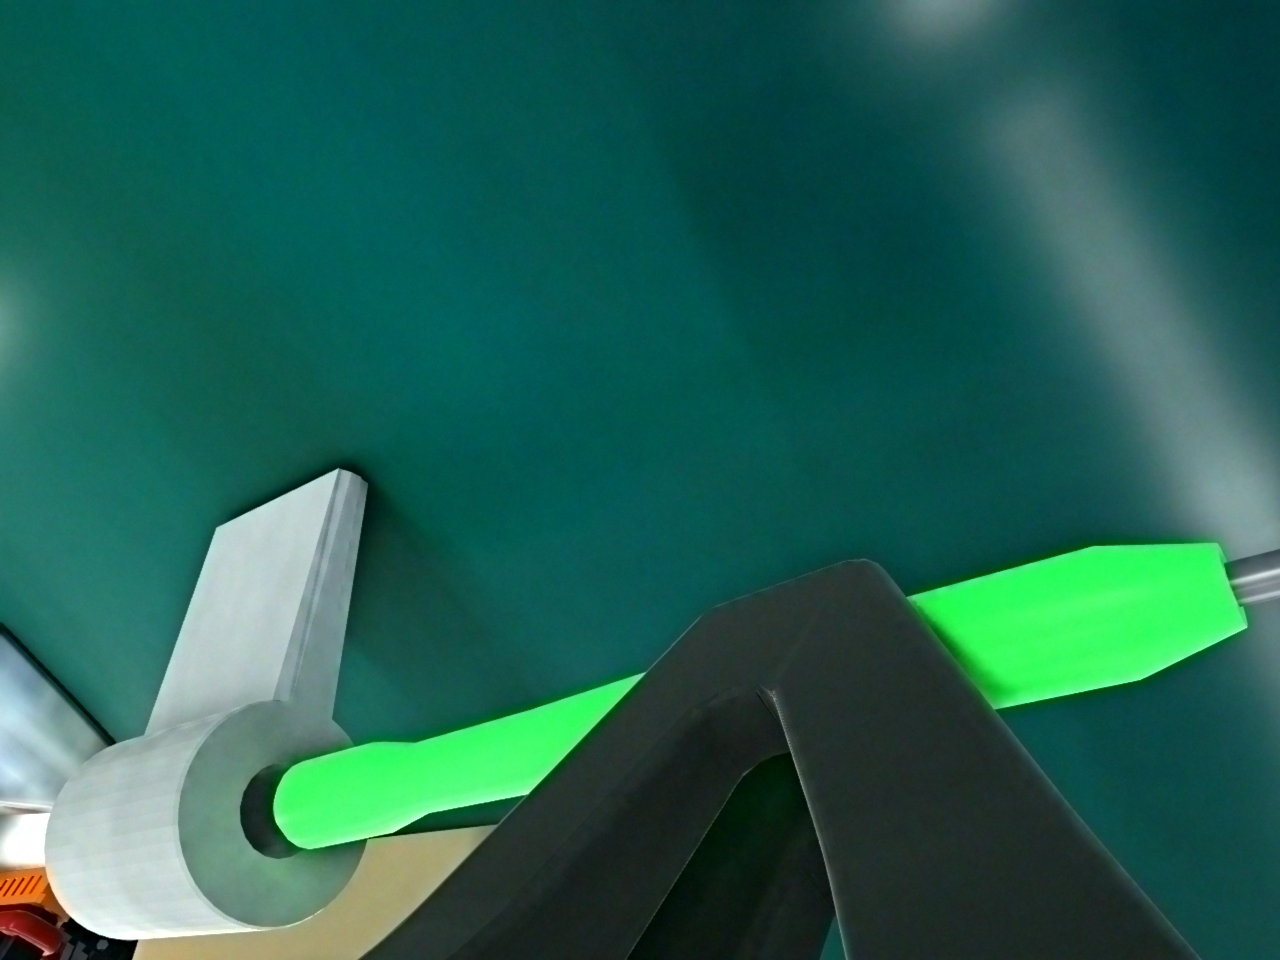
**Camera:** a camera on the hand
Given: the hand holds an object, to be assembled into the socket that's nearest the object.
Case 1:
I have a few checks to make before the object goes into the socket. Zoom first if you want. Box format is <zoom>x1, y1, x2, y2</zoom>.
<zoom>140, 610, 490, 960</zoom>
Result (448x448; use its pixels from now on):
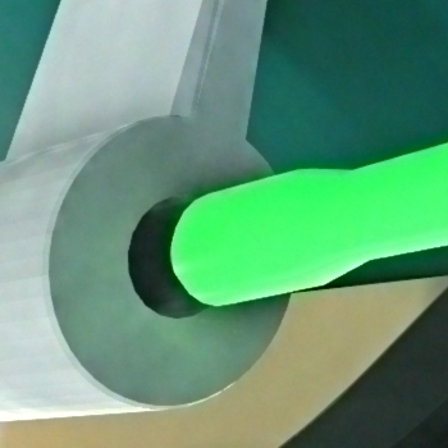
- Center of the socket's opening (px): (182, 255)
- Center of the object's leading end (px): (198, 253)
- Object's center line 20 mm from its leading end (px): (374, 211)
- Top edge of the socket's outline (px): (176, 195)
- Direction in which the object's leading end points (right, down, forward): [-0.80, 0.31, 0.51]
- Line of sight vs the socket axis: 33°
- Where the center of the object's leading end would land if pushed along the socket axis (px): (187, 255)
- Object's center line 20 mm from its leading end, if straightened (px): (360, 223)
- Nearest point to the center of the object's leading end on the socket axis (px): (192, 253)
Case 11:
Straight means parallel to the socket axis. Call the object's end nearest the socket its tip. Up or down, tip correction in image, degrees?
Up 2°
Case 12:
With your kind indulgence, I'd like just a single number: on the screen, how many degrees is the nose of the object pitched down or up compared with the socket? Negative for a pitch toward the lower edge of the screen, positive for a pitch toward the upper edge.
-2°
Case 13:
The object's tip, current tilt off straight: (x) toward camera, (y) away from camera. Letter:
x
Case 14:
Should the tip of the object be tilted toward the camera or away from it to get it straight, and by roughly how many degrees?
Away from the camera, 4°
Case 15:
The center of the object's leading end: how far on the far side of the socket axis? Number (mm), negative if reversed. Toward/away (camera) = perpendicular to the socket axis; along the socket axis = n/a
0.5
